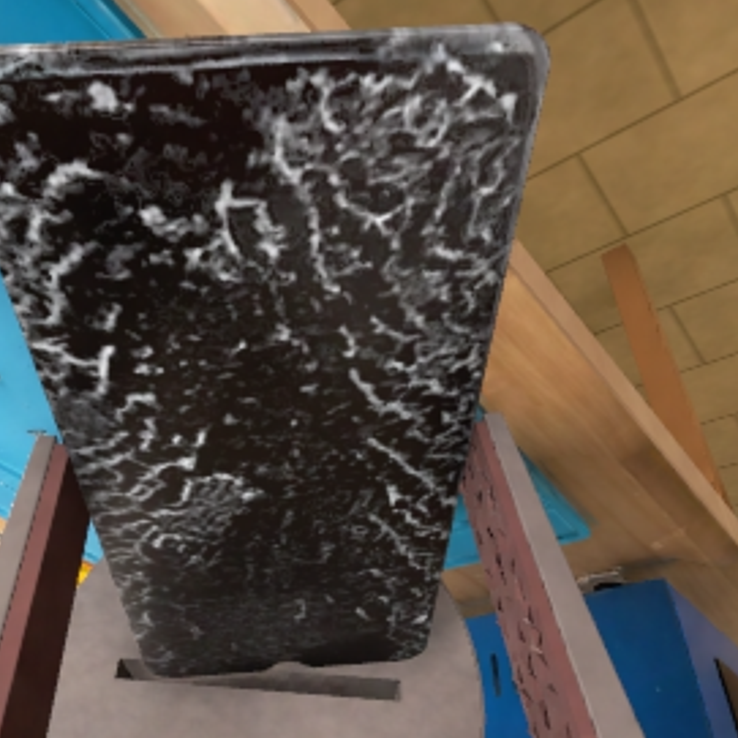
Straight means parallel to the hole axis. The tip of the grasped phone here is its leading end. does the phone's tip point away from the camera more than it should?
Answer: no

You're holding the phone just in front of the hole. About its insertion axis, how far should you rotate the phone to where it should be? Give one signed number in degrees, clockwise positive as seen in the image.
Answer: +8°

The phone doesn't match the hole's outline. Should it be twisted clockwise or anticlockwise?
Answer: clockwise

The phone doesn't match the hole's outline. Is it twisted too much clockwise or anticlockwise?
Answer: anticlockwise

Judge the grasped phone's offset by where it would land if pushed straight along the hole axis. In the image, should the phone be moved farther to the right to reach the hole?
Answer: No

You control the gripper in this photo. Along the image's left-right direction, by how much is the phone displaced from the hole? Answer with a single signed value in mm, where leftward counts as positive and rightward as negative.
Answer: -8.4 mm

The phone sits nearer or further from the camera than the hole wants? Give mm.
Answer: Further, 1.6 mm.

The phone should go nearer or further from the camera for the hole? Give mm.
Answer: Nearer, 1.6 mm.

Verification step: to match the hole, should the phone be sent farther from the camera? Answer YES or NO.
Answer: NO
